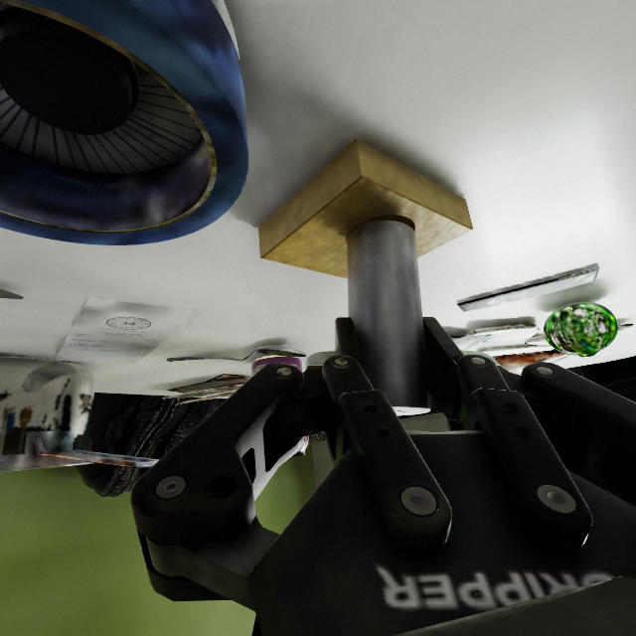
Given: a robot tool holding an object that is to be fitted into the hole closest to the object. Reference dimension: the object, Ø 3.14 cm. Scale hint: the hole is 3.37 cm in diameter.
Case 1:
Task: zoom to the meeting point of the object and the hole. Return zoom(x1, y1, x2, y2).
zoom(180, 110, 520, 450)
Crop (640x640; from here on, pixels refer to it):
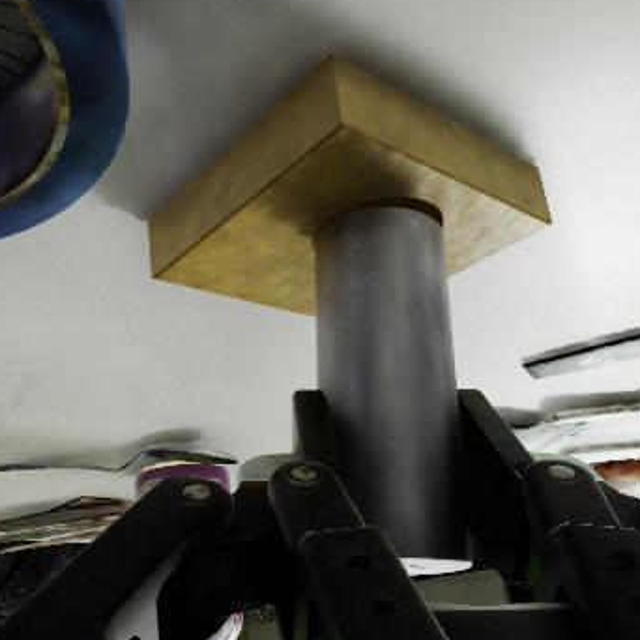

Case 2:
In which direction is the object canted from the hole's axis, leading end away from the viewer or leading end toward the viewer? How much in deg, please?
4° away

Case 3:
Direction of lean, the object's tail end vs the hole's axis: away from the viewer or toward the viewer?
Toward

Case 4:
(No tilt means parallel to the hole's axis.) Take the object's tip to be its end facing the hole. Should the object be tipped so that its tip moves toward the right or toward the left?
Its tip should move toward the left.

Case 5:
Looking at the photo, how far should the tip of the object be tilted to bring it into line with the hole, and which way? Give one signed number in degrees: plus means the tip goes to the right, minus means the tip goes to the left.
-6°

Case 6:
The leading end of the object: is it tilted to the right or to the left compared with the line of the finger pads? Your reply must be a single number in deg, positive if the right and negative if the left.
1

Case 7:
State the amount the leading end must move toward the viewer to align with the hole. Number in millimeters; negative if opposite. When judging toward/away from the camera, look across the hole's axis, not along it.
-5.3

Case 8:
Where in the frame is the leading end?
(378, 244)

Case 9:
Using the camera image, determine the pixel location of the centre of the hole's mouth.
(376, 234)

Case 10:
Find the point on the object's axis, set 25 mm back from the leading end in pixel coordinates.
(383, 336)

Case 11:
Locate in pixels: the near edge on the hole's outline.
(370, 199)

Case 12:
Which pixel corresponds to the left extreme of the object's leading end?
(315, 251)

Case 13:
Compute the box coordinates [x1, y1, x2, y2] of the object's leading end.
[314, 207, 443, 275]

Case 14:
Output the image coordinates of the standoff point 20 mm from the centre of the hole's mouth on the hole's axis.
(389, 305)

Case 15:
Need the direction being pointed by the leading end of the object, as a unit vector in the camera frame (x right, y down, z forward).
[0.01, -0.94, 0.34]

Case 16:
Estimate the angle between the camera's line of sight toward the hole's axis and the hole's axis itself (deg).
62

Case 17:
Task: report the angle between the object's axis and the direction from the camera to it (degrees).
59

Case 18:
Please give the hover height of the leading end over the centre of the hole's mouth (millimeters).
5.7

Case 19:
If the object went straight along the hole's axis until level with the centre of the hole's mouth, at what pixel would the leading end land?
(374, 224)

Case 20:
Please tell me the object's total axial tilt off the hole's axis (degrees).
7
